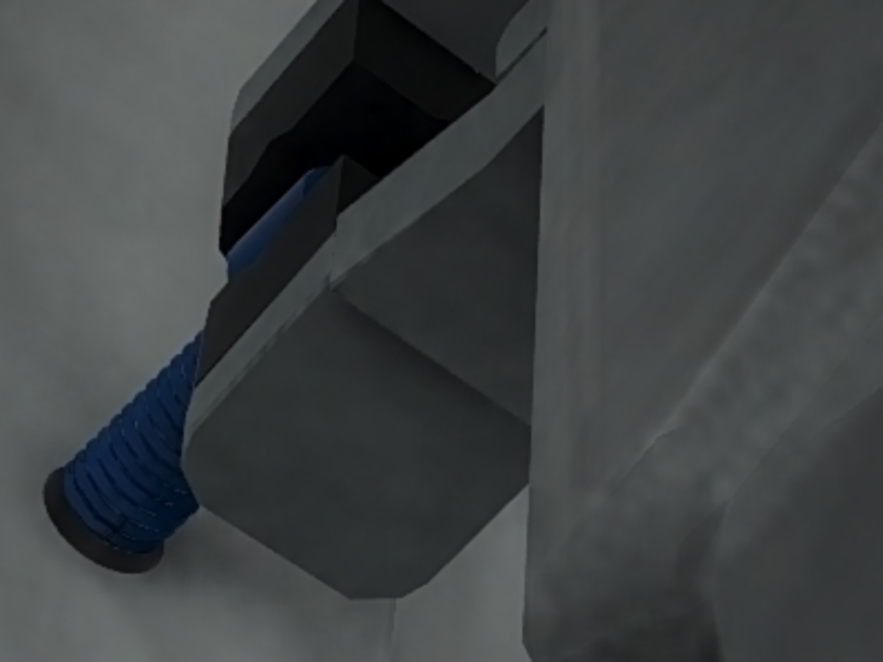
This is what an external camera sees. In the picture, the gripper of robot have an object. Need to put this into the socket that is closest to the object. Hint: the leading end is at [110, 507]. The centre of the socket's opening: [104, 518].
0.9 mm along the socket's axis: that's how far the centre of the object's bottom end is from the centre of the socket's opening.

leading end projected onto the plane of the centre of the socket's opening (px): [103, 516]

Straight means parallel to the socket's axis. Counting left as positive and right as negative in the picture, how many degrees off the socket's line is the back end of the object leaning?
-6°

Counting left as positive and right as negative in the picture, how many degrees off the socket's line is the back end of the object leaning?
-6°

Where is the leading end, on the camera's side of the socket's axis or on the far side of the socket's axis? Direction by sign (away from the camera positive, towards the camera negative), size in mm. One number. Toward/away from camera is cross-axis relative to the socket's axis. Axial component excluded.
0.1
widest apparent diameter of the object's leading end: 124 px
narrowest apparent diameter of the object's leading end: 66 px
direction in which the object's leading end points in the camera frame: [-0.66, 0.55, 0.51]

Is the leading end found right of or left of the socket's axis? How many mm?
left, 0.1 mm

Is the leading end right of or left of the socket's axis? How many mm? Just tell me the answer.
left, 0.1 mm
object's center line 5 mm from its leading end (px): [156, 462]

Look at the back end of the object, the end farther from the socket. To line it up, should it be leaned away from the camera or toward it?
Toward it

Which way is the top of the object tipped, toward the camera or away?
away
